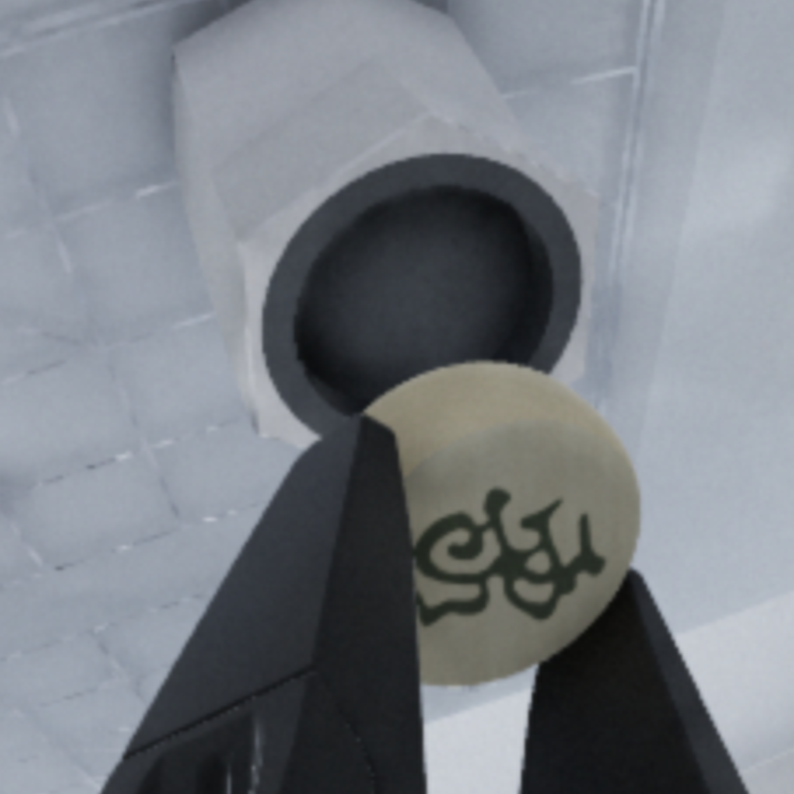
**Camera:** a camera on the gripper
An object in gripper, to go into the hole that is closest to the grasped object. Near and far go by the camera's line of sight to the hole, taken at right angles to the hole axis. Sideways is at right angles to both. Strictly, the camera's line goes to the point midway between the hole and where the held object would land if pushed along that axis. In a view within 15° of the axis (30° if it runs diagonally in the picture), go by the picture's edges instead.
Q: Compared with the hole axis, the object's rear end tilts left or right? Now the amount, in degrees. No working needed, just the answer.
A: Right, 4 degrees
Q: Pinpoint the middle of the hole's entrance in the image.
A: [428, 314]
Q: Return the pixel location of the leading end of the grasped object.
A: [453, 498]
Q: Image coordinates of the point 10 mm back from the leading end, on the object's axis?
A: [489, 546]
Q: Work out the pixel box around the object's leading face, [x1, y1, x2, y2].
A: [304, 356, 590, 621]
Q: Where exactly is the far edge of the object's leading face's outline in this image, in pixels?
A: [516, 587]
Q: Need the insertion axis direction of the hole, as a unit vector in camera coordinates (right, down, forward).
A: [-0.39, -0.55, 0.74]
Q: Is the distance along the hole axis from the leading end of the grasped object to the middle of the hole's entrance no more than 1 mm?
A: No
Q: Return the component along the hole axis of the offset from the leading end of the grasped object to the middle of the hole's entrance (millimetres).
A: 36.1 mm
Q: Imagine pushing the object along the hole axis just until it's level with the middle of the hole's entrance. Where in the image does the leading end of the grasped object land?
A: [366, 347]
